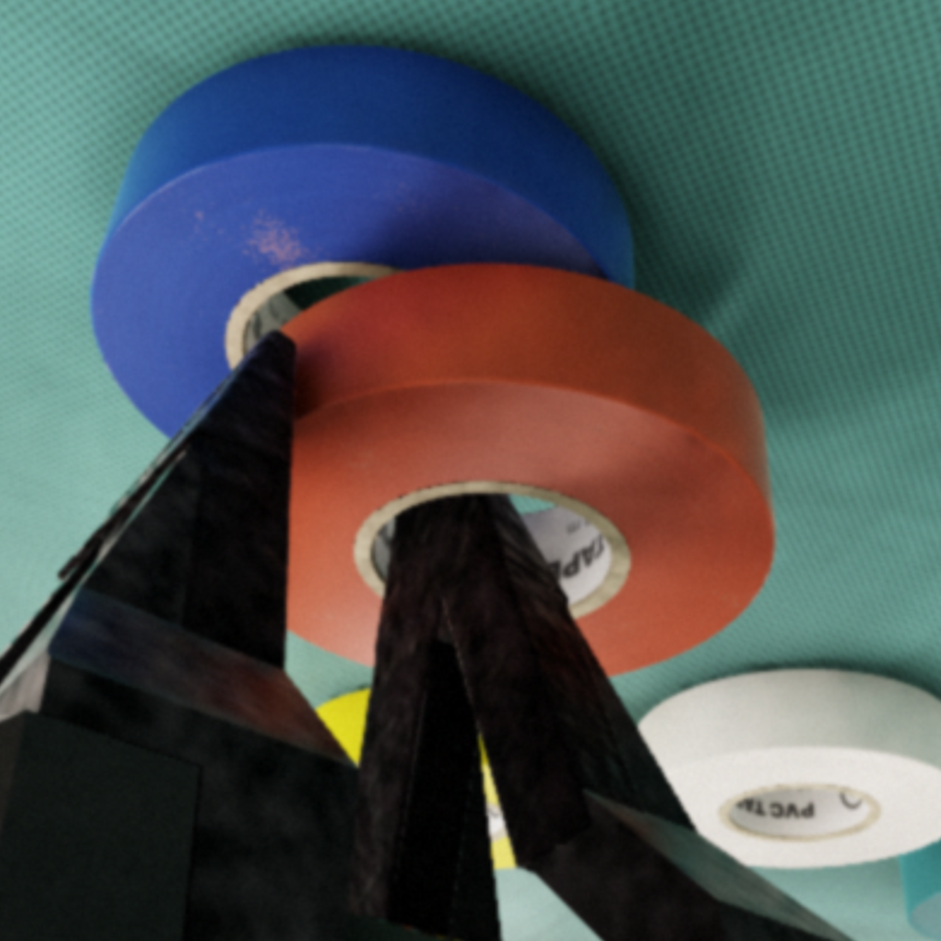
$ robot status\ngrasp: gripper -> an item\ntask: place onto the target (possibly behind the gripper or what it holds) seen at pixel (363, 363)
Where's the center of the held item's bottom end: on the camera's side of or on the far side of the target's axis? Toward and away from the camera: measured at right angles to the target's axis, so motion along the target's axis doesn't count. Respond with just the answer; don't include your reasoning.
Far side
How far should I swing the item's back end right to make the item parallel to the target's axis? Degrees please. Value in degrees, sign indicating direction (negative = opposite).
-1
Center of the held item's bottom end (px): [496, 451]
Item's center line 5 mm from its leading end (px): [495, 479]
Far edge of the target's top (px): [359, 514]
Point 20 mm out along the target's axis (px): [345, 483]
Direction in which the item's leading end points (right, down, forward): [0.05, -0.82, 0.57]
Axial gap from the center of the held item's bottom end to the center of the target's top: 0.24 cm
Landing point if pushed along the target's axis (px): [497, 438]
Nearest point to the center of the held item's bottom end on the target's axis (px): [361, 376]
